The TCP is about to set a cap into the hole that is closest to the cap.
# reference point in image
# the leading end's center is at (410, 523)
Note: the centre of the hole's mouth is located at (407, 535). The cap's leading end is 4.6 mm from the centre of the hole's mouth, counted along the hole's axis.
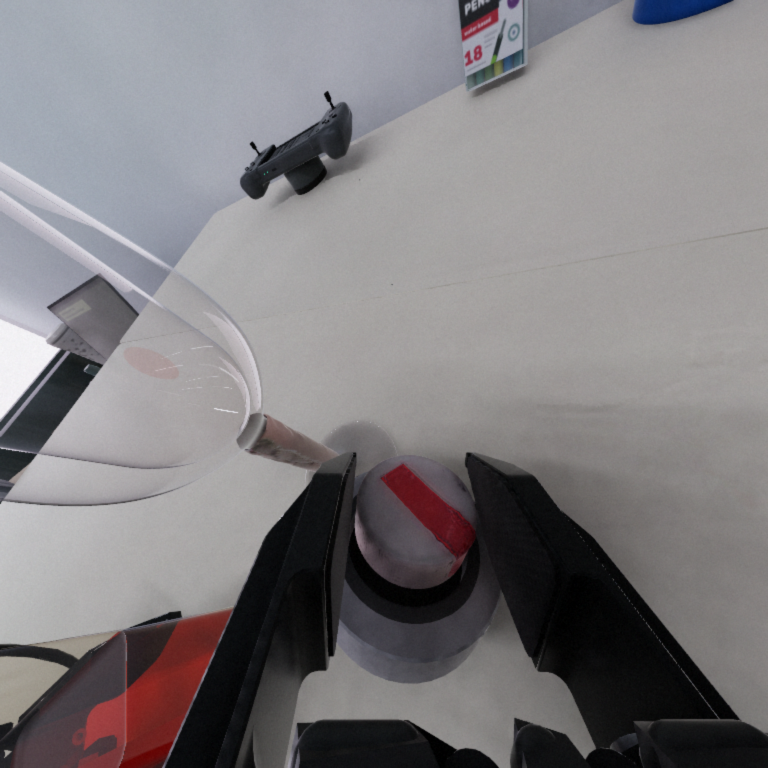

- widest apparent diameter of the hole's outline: 127 px
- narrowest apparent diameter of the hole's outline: 113 px
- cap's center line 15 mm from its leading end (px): (417, 498)
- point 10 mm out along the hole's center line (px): (411, 518)
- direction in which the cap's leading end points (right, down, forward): [-0.08, 0.82, 0.57]
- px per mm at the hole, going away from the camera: 2.7
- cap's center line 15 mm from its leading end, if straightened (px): (416, 496)
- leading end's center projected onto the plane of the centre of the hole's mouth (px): (409, 531)

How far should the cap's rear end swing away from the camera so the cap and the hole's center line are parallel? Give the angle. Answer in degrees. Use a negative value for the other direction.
3

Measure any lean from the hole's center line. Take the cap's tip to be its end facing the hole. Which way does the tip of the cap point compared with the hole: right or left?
Left

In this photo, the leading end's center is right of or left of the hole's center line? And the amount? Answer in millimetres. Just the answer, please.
right, 0.2 mm

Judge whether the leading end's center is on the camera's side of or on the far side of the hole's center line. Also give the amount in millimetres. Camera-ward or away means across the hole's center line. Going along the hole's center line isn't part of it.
far side, 1.8 mm

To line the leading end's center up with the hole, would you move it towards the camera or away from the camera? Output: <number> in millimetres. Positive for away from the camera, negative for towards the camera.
-1.8
